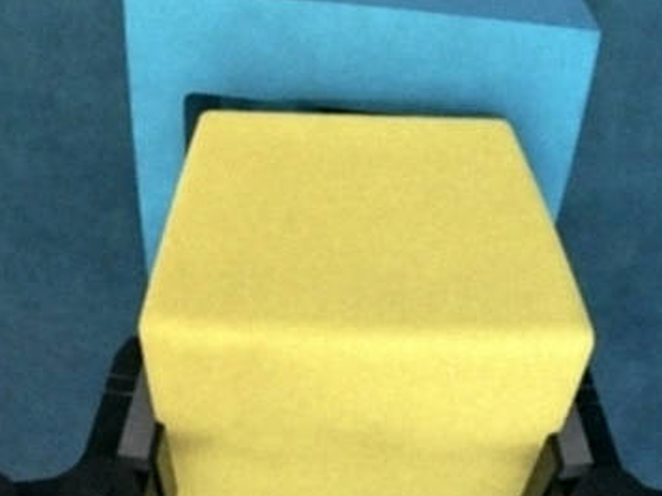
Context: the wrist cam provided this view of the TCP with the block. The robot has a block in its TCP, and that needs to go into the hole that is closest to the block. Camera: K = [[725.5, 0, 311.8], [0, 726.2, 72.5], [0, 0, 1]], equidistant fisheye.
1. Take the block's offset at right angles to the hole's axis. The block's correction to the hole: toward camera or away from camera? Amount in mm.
Away from camera, 7.3 mm.
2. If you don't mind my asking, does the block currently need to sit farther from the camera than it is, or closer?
farther
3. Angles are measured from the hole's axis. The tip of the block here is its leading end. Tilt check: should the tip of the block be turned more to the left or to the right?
right
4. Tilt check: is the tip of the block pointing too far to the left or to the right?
left
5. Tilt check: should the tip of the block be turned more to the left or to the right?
right
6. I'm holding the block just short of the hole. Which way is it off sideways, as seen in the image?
Right.
